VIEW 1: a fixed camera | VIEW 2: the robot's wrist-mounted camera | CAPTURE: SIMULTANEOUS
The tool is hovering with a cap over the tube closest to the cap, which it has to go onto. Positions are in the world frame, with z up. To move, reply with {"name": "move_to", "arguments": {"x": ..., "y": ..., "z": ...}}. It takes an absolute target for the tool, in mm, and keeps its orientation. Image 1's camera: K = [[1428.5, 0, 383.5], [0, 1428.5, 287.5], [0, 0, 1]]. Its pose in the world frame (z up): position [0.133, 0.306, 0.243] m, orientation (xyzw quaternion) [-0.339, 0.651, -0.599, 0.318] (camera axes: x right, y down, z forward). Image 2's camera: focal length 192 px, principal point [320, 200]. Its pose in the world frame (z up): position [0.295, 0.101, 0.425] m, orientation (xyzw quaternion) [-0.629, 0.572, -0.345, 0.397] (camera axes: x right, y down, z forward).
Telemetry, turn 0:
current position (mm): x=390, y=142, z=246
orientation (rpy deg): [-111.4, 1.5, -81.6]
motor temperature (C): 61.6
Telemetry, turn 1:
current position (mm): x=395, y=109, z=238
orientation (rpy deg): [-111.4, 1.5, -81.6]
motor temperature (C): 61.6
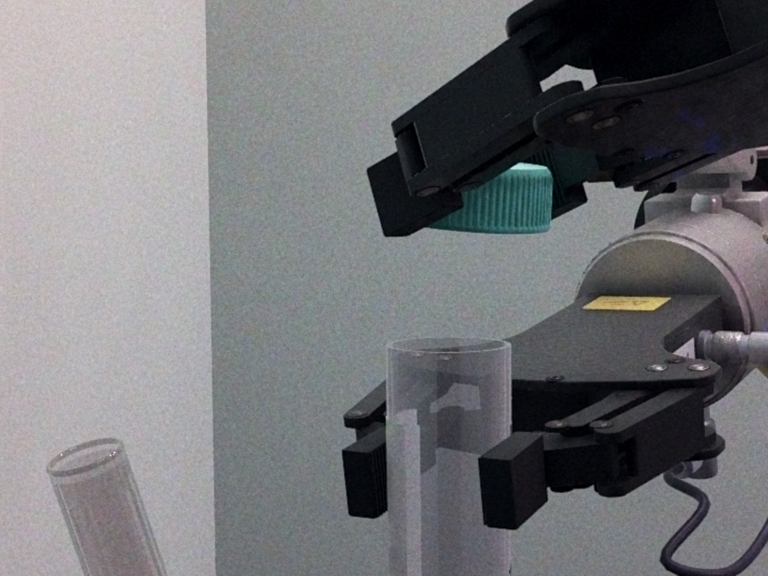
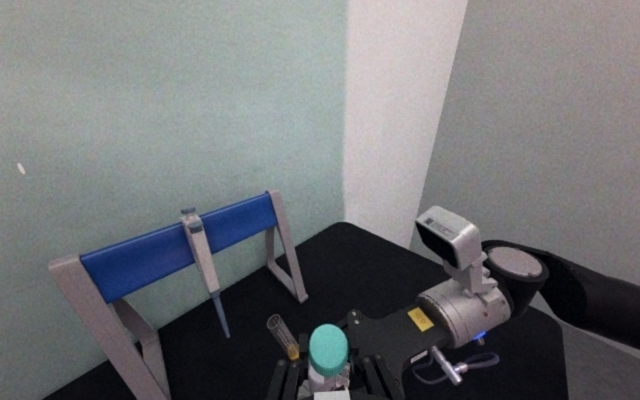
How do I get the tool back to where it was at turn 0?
{"name": "move_to", "arguments": {"x": 390, "y": 142, "z": 246}}
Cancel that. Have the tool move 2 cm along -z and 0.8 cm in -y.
{"name": "move_to", "arguments": {"x": 395, "y": 101, "z": 218}}
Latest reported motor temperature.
61.6 C
